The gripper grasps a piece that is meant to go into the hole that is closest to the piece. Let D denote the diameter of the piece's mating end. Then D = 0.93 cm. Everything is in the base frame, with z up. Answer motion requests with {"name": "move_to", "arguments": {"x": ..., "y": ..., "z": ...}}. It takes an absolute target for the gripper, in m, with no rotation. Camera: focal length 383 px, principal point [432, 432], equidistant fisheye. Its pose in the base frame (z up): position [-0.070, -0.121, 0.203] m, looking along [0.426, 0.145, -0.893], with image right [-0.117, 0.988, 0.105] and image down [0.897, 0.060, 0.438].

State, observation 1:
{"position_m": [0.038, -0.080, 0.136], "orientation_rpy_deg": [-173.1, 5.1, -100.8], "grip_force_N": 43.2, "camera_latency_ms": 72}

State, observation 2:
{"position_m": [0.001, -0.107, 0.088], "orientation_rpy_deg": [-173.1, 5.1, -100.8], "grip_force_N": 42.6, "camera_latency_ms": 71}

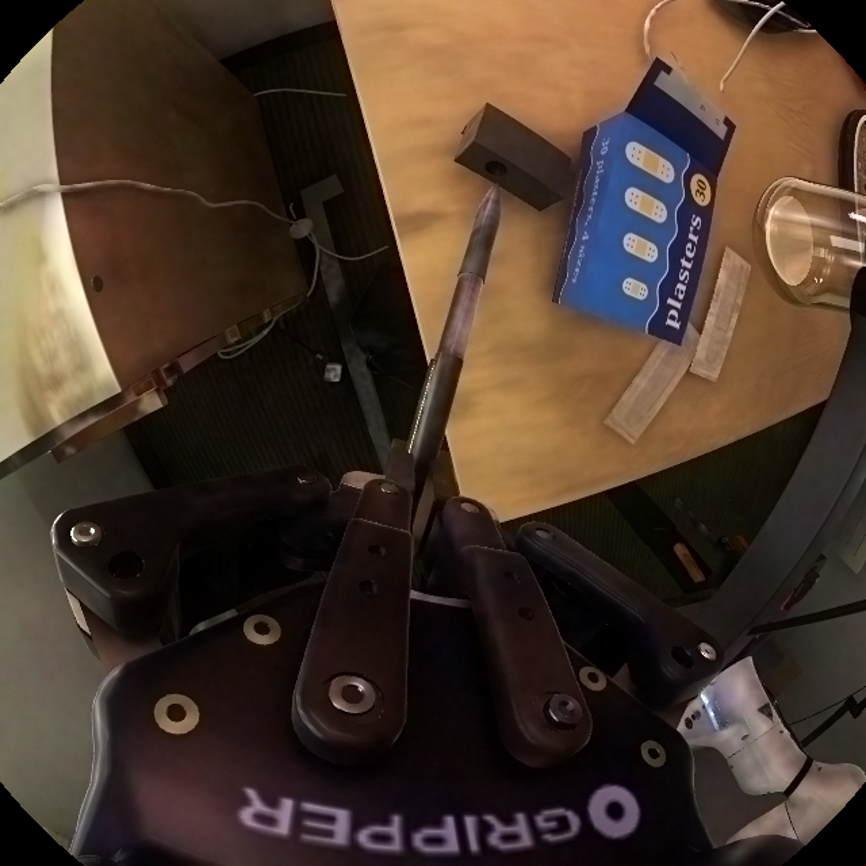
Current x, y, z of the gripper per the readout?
[0.001, -0.107, 0.088]
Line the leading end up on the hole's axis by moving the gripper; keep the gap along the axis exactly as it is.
{"name": "move_to", "arguments": {"x": 0.001, "y": -0.109, "z": 0.088}}
